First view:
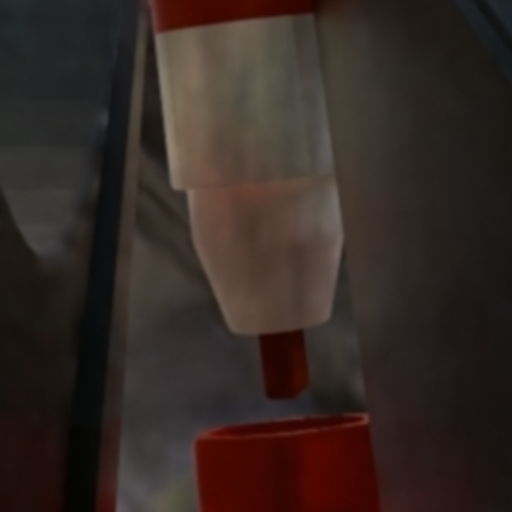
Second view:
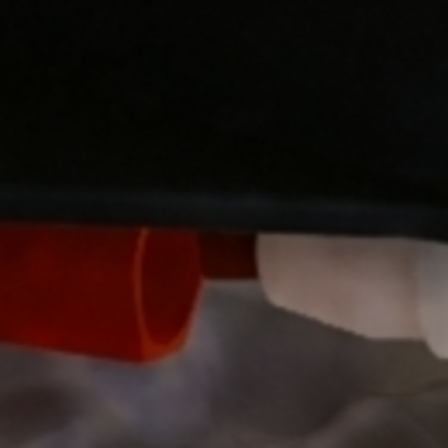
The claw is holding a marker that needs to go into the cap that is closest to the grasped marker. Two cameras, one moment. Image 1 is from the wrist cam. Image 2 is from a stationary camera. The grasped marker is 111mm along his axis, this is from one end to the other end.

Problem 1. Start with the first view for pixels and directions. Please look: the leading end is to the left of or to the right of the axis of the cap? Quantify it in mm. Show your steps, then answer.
Leading end at (288, 394), cap at (287, 426)
Gap along the axis ≈ 2.8 mm
Pushed straight in, it lands at (291, 427)
Its miss has a component of 3.9 px right
Scale that way ≈ 11.16 px/mm
Offset = 3.9 / 11.16 = 0.3 mm
=> 0.3 mm right
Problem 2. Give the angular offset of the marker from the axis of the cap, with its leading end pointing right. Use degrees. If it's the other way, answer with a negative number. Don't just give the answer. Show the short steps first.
Leading end at (288, 394)
30 mm back along its center line: (248, 57)
If it were straight, that would be at (255, 59)
The difference has a component of 7.3 px left
At about 10.6 px/mm, that's 7.3 / 10.6 = 0.7 mm
Its rear end leans asin(0.7 / 30) = 1° that way, so its leading end points right
=> 1
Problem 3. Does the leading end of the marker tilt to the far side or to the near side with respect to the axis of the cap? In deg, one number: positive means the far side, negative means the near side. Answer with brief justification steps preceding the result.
If it were straight, the marker would be seen about 86° from end-on
It's seen about 79° from end-on
Its rear end leans 86 - 79 = 7° to the near side, so its leading end points to the far side
=> 7
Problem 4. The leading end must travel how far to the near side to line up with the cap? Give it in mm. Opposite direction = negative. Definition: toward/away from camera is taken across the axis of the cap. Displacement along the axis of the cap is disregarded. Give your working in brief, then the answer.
The first view: leading end at (288, 394), cap at (287, 426)
The second view: leading end at (203, 245), cap at (174, 255)
Let g be the gap along the axis, d the offset away from the first view's camera, and s the offset to the right in the first view
s ≈ 0.4 mm
In the first view it looks 2.7 mm out along the axis: 1.0 g + 0.08 d = 2.7
In the second view it looks -1.0 mm across the axis (down is positive): 0.75 d + 0.66 s = -1.0
Solving: g = 2.8 mm, d = -1.7 mm
=> -1.7
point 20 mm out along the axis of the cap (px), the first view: (265, 198)
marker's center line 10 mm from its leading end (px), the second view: (327, 243)
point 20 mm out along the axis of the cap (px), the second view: (425, 283)
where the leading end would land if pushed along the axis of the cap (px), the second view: (170, 241)
